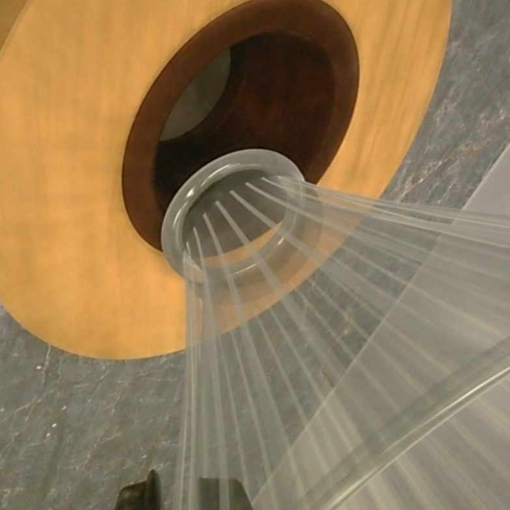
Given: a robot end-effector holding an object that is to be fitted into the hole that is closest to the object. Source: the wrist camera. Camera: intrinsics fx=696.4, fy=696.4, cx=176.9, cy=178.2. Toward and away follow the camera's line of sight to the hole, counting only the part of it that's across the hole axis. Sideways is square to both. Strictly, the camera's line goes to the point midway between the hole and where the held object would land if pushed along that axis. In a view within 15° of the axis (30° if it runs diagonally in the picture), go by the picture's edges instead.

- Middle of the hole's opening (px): [251, 137]
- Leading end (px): [233, 216]
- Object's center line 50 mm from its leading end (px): [376, 393]
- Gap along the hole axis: 0.0053 m
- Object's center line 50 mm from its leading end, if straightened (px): [416, 382]
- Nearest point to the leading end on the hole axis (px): [266, 149]
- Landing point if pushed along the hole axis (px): [218, 203]
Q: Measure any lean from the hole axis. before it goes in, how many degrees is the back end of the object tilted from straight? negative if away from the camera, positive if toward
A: +9°
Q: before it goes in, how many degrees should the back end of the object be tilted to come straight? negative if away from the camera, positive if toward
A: -9°
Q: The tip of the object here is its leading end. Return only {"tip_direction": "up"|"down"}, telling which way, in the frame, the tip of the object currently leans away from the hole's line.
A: {"tip_direction": "up"}
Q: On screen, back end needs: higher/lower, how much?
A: Higher, 6°
